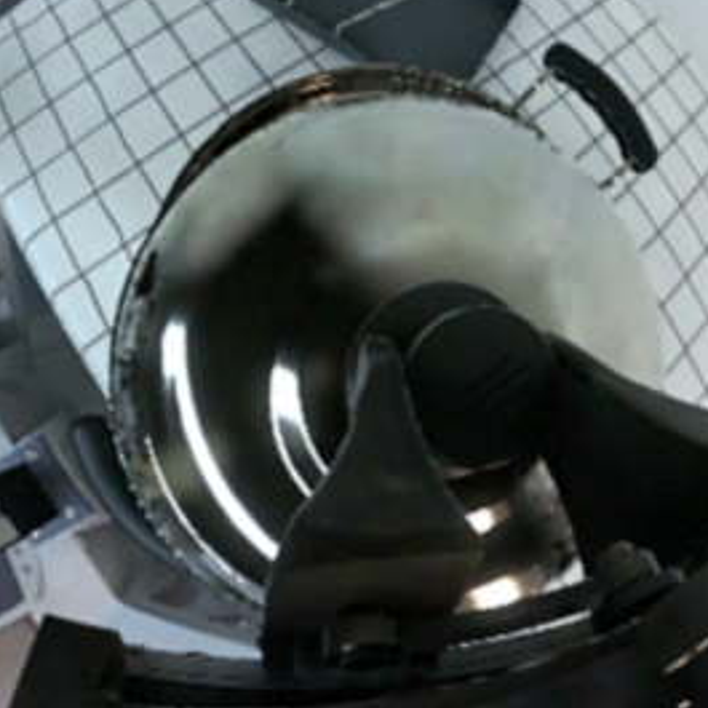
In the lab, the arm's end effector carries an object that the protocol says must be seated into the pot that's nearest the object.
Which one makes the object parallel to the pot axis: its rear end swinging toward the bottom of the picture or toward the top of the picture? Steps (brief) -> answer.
Leading end at x=408, y=374
50 mm back along its center line: x=452, y=384
If it were straight, that would be at x=446, y=389
The difference has a component of 5.3 px toward the top of the picture
At about 3.72 px/mm, that's 5.3 / 3.72 = 1.4 mm
Its rear end leans asin(1.4 / 50) = 2° that way, so its leading end points toward the bottom of the picture
Final answer: down
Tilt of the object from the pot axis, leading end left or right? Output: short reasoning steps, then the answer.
Leading end at x=408, y=374
50 mm back along its center line: x=452, y=384
If it were straight, that would be at x=446, y=389
The difference has a component of 5.5 px right
At about 3.64 px/mm, that's 5.5 / 3.64 = 1.5 mm
Its rear end leans asin(1.5 / 50) = 2° that way, so its leading end points left
Final answer: left
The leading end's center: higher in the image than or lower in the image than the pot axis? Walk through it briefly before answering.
Leading end at x=408, y=374, pot at x=394, y=295
Gap along the axis ≈ 39.8 mm
Pushed straight in, it lands at x=390, y=367
Its miss has a component of 71.5 px toward the bottom of the picture
Scale that way ≈ 2.28 px/mm
Offset = 71.5 / 2.28 = 31.4 mm
Final answer: lower
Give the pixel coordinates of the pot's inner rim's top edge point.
x=382, y=69
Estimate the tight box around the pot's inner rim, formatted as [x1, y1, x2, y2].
[147, 70, 608, 535]
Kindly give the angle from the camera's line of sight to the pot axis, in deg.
11
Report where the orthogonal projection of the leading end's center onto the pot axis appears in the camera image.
x=413, y=288
